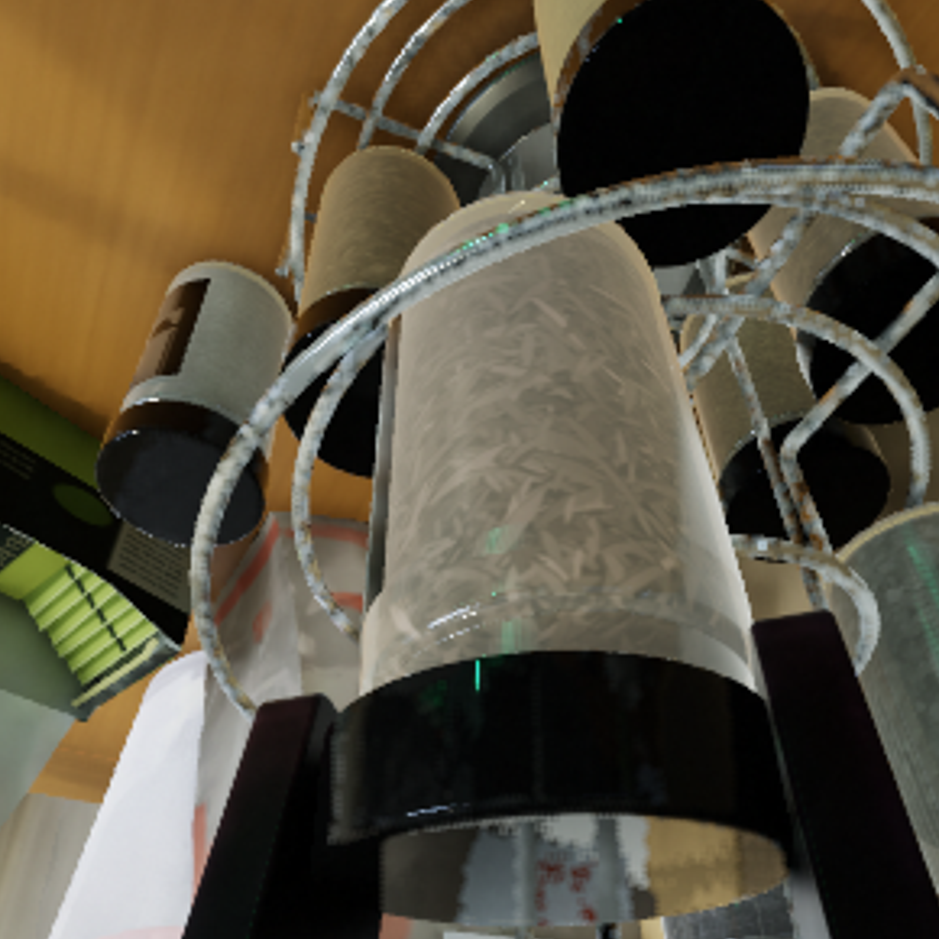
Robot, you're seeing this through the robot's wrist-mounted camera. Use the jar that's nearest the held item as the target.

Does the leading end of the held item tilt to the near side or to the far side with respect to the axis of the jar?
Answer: near side

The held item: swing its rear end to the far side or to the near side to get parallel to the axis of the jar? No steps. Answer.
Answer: near side

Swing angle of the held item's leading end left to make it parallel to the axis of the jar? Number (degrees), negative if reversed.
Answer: 2

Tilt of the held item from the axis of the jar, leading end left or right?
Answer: right

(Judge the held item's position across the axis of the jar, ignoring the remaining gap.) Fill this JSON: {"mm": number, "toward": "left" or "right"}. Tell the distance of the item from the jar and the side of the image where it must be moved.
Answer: {"mm": 1.7, "toward": "right"}

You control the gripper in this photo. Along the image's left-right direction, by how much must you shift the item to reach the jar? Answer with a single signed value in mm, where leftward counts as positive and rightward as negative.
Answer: -1.7 mm
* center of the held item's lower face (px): [550, 757]
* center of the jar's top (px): [563, 725]
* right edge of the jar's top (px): [765, 707]
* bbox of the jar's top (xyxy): [359, 599, 766, 808]
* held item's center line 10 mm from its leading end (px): [554, 855]
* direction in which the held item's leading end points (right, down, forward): [-0.02, -0.87, 0.49]
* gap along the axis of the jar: 3.5 mm
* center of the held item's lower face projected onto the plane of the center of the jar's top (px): [547, 727]
